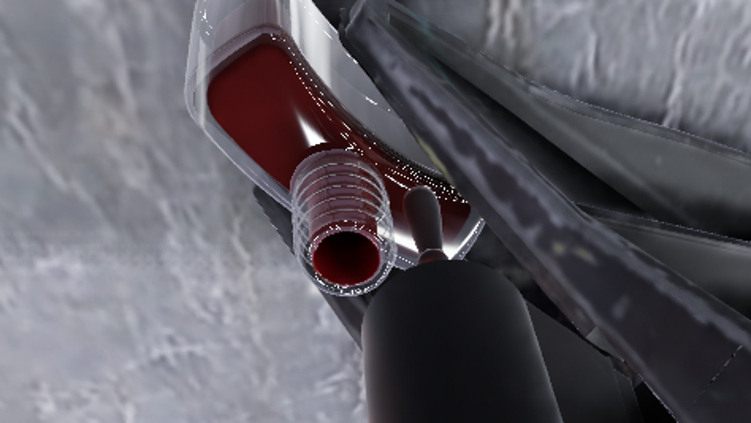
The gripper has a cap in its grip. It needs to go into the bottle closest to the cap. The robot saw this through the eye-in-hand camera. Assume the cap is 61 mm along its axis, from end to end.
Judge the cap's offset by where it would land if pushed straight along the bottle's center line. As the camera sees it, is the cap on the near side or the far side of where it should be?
the near side
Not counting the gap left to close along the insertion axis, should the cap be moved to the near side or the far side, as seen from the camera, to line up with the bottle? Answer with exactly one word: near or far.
far
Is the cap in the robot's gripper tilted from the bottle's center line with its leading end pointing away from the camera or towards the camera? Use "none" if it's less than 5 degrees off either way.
Away
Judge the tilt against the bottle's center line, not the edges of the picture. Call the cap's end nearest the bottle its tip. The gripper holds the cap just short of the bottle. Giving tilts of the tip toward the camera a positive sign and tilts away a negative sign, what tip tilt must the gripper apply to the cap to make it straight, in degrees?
+6.1°
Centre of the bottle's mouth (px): (346,259)
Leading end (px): (419,199)
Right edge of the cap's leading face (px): (437,198)
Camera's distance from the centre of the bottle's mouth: 10.5 cm
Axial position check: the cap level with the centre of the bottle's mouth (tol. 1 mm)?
Yes
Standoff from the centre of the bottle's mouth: 1 mm
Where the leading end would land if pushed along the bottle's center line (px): (418,195)
